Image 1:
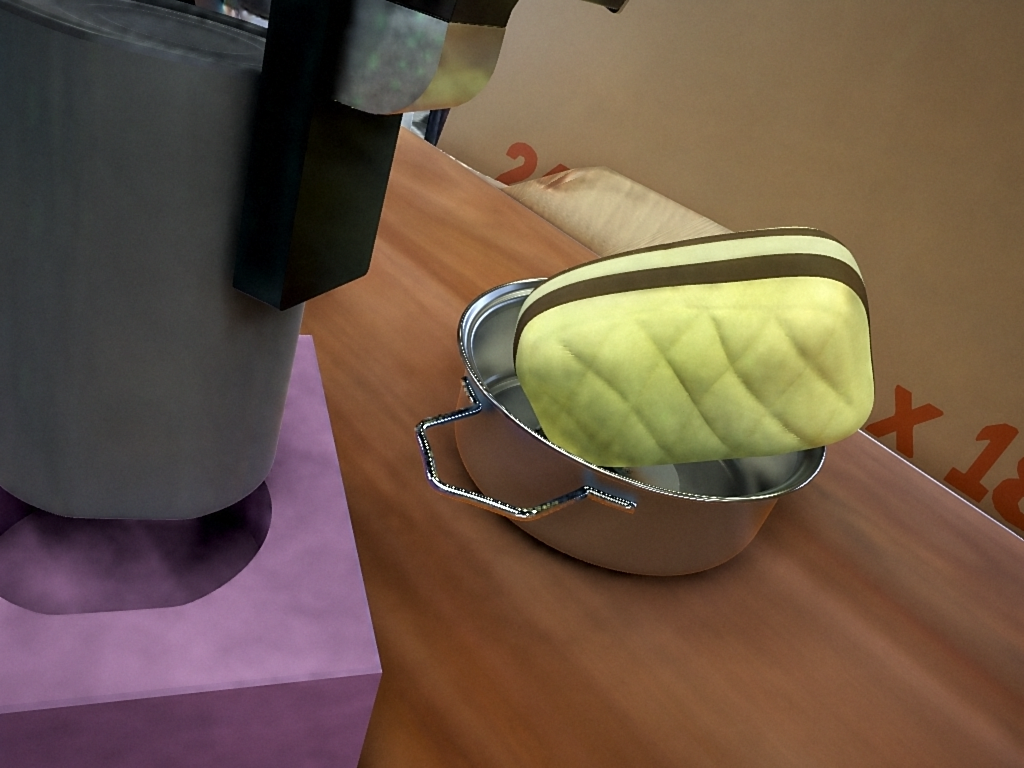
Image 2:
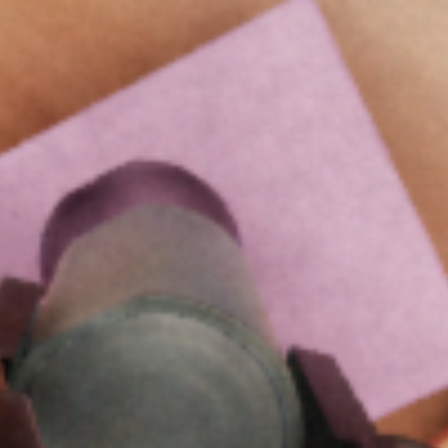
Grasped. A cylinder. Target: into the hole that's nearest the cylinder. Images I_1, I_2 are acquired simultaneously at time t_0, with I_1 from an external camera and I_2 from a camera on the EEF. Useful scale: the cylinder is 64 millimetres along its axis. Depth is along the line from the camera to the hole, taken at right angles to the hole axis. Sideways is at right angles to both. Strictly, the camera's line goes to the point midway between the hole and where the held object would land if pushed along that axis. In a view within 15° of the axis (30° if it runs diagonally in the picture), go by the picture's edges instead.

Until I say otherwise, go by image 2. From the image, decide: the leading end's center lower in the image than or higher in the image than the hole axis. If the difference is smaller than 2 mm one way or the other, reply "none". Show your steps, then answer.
Leading end at [153, 303], hole at [140, 262]
Gap along the axis ≈ 6.9 mm
Pushed straight in, it lands at [152, 296]
Its miss has a component of 34.4 px down in the image
Scale that way ≈ 4.56 px/mm
Offset = 34.4 / 4.56 = 7.5 mm
Answer: Lower

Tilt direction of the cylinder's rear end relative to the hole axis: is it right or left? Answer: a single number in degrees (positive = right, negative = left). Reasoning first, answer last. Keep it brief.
Leading end at [153, 303]
50 mm back along its center line: [151, 401]
If it were straight, that would be at [157, 368]
The difference has a component of 5.4 px left
At about 6.44 px/mm, that's 5.4 / 6.44 = 0.8 mm
Its rear end leans asin(0.8 / 50) = 1° that way, so its leading end points right
Answer: -1

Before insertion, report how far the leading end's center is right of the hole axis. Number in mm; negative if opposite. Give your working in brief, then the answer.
Leading end at [153, 303], hole at [140, 262]
Gap along the axis ≈ 6.9 mm
Pushed straight in, it lands at [152, 296]
Its miss has a component of 12.8 px right
Scale that way ≈ 4.64 px/mm
Offset = 12.8 / 4.64 = 2.8 mm
Answer: 2.8

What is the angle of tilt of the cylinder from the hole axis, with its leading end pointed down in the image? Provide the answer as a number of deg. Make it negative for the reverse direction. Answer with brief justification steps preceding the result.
Leading end at [153, 303]
50 mm back along its center line: [151, 401]
If it were straight, that would be at [157, 368]
The difference has a component of 33.2 px down in the image
At about 6.2 px/mm, that's 33.2 / 6.2 = 5.4 mm
Its rear end leans asin(5.4 / 50) = 6° that way, so its leading end points up in the image
Answer: -6
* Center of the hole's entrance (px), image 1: [126, 507]
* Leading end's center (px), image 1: [137, 440]
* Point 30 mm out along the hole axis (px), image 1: [126, 346]
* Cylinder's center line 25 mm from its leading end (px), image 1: [151, 299]
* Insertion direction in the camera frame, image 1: [-0.25, 0.81, 0.52]
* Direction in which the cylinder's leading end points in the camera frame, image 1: [-0.28, 0.86, 0.43]
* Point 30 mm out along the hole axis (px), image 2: [140, 288]
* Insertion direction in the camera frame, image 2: [0.05, -0.17, 0.98]
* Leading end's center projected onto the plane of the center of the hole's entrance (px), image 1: [136, 473]

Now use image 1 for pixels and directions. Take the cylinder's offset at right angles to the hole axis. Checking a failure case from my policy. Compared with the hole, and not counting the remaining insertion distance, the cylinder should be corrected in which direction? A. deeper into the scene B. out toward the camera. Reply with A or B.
B

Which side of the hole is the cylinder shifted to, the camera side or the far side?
The far side, 7.9 mm.
